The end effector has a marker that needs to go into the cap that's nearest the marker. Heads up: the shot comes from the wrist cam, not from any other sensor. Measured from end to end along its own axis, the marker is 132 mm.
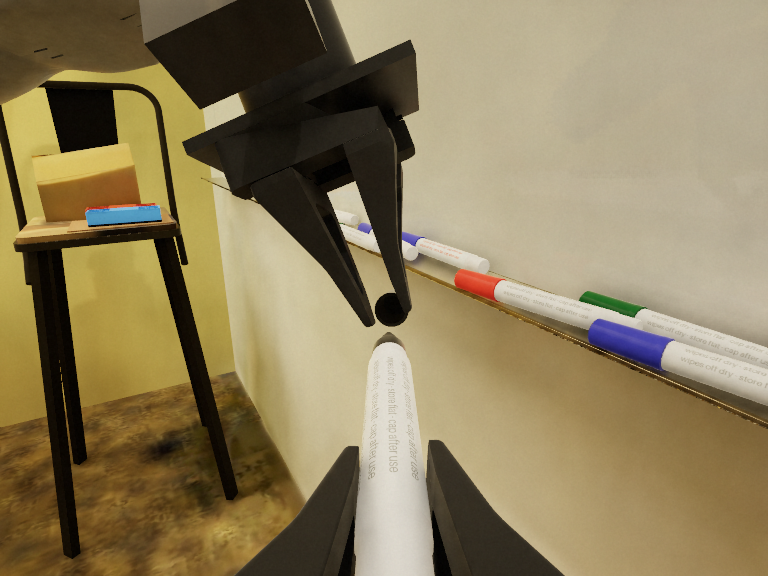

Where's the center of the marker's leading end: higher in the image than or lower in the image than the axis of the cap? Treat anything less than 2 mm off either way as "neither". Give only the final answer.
Lower
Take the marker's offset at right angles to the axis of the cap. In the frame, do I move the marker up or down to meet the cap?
up
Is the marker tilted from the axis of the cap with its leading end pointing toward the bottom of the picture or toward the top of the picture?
Up
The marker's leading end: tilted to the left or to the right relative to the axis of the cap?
Left
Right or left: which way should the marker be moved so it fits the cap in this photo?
left
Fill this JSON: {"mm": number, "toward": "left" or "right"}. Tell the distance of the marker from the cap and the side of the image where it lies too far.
{"mm": 0.9, "toward": "right"}
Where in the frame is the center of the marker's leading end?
(388,334)
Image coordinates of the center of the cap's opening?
(391,309)
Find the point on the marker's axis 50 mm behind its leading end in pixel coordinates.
(389,386)
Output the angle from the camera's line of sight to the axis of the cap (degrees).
7°
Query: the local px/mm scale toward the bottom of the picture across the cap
1.9
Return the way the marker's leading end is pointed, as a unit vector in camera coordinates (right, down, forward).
[0.00, -0.26, 0.97]
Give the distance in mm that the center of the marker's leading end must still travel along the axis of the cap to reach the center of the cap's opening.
Hard to tell when looking along the axis: roughly 20 to 44 mm. A look from the side would help.
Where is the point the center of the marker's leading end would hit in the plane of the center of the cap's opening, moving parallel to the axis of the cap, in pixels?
(393,323)
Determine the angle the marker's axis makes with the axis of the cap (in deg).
12°
